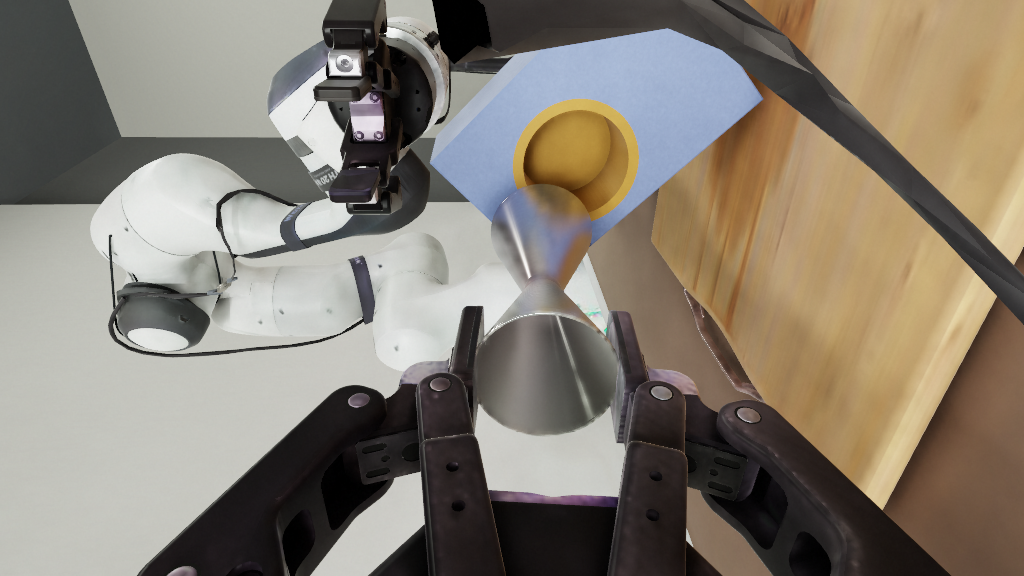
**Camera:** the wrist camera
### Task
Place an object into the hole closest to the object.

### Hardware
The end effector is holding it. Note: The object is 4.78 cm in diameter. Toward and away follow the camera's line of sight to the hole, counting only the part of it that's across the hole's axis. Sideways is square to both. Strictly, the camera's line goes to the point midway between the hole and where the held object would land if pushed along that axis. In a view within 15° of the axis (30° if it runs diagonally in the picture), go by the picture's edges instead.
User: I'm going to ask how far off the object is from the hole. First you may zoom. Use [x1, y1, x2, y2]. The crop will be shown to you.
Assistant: [300, 40, 790, 530]
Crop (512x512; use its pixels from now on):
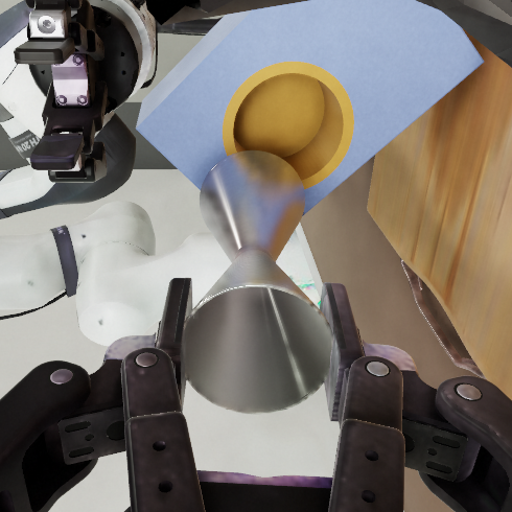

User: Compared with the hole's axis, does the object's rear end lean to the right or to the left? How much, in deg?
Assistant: left, 5 deg

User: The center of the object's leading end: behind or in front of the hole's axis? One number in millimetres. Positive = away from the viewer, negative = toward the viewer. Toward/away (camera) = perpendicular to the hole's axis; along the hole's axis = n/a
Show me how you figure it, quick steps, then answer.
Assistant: Leading end at (252, 201), hole at (288, 130)
Gap along the axis ≈ 7.5 mm
Pushed straight in, it lands at (250, 195)
Its miss has a component of 42.6 px away from the viewer
Scale that way ≈ 2.08 px/mm
Offset = 42.6 / 2.08 = 20.5 mm
Answer: 20.5

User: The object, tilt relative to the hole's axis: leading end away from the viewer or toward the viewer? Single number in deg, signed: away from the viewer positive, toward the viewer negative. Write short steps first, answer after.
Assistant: Leading end at (252, 201)
50 mm back along its center line: (253, 248)
If it were straight, that would be at (267, 252)
The difference has a component of 9.1 px toward the viewer
At about 2.36 px/mm, that's 9.1 / 2.36 = 3.9 mm
Its rear end leans asin(3.9 / 50) = 4° that way, so its leading end points away from the viewer
Answer: 4

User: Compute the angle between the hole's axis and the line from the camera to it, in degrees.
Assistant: 19 deg

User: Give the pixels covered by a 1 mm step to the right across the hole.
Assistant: 2.3

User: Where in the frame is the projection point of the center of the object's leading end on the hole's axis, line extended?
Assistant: (291, 135)
